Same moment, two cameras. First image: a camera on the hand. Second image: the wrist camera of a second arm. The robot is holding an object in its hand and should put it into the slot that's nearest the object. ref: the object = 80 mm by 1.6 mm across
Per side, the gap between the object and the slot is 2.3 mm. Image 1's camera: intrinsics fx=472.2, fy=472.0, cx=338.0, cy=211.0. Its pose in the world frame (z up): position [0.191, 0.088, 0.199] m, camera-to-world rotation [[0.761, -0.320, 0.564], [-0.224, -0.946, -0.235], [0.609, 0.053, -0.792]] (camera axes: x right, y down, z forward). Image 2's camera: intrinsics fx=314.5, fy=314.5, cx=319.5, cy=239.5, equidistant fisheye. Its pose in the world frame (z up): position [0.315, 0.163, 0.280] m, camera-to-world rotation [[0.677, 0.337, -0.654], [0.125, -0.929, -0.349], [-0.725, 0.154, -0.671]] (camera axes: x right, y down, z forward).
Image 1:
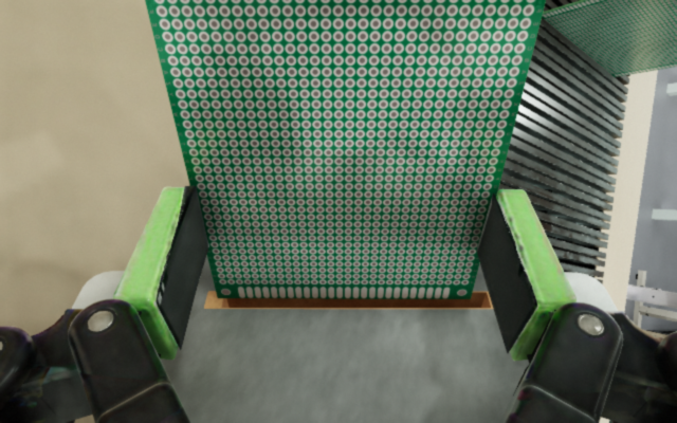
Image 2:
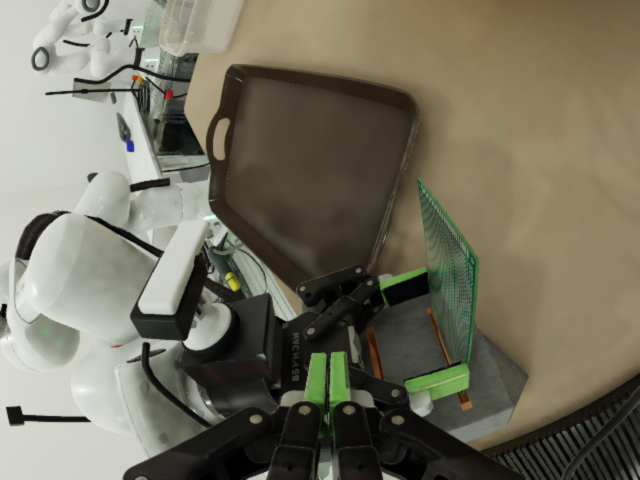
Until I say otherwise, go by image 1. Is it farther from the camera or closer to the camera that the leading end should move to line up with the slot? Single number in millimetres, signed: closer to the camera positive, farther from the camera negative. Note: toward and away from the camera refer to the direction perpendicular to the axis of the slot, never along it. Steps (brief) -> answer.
Image 1: leading end at [343, 297], slot at [356, 299]
Image 2: leading end at [446, 348], slot at [447, 353]
Let g be the gap along the axis, d the offset away from image 1's camera, and s the offset to the right in image 1
s ≈ -3.9 mm
In image 1 it looks 0.7 mm out along the axis: 0.61 g + 0.8 d + 0.02 s = 0.7
In image 2 it looks -0.6 mm across the axis (right is positive): 0.98 d + 0.2 s = -0.6
Solving: g = 1.0 mm, d = 0.2 mm
Answer: 0.2
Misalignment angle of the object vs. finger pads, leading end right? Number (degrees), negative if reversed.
1
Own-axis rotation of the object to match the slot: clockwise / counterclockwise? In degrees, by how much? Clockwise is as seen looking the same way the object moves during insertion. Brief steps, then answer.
Across its leading end, its midline runs from [218, 296] to [469, 297]
Matched to the slot, that would run from [218, 297] to [469, 296]
So it's rolled about 0°
Answer: 0°
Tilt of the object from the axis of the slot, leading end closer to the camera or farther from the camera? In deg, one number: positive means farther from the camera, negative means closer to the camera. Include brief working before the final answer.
If it were straight, the object would be seen about 38° from end-on
It's seen about 41° from end-on
Its tail end leans 41 - 38 = 3° farther from the camera, so its leading end points closer to the camera
Answer: -3
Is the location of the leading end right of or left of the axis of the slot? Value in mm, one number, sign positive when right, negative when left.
-3.9
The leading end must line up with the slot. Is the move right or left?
right
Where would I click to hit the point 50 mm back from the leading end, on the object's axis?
[344, 163]
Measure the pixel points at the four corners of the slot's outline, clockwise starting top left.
[224, 292], [486, 292], [491, 308], [221, 307]
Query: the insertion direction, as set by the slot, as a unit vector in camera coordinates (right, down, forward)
[0.00, 0.74, 0.67]
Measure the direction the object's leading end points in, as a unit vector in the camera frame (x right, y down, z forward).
[0.00, 0.79, 0.62]
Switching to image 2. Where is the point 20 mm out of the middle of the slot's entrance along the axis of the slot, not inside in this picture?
[446, 338]
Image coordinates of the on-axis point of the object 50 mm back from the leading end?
[447, 305]
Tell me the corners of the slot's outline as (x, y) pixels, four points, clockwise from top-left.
[428, 313], [435, 311], [469, 401], [461, 404]
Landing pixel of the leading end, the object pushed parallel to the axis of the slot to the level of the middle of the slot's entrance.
[446, 349]
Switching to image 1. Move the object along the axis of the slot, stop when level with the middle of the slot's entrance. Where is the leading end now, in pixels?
[343, 299]
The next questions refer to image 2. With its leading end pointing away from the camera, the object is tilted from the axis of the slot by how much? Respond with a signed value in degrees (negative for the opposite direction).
-1
